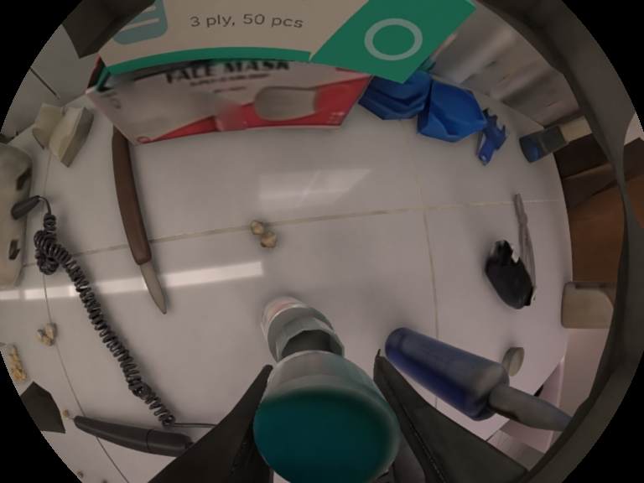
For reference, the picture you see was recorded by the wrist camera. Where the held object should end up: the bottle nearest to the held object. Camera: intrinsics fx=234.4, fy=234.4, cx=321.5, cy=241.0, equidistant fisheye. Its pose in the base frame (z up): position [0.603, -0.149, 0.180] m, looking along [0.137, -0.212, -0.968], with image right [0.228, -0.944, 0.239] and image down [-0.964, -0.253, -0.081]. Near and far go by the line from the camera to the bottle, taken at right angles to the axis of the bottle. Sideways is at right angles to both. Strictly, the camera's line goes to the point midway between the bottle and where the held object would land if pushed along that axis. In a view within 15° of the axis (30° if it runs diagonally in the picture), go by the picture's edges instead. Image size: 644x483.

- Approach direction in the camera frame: [-0.24, 0.08, 0.97]

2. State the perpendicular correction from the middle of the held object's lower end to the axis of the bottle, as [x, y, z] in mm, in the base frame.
[5.3, -2.3, 0.0]

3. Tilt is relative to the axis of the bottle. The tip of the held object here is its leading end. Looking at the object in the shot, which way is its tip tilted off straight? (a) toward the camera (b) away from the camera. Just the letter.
b

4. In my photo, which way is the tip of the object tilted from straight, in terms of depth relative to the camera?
Away from the camera
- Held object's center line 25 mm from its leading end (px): (320, 455)
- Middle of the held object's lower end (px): (322, 408)
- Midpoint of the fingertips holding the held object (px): (324, 370)

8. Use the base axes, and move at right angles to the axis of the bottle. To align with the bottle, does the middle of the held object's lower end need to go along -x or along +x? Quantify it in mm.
+x, 5.3 mm
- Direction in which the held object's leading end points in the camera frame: [0.03, 0.19, 0.98]

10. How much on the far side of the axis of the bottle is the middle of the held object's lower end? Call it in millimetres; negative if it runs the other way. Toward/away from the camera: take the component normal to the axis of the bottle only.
3.0

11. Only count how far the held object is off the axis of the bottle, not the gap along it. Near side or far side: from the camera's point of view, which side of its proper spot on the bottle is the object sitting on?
Far side
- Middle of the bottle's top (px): (312, 358)
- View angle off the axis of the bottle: 26 degrees

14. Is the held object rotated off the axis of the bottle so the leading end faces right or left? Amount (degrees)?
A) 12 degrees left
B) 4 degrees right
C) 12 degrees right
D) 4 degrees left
C

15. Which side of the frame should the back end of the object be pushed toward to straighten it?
Right
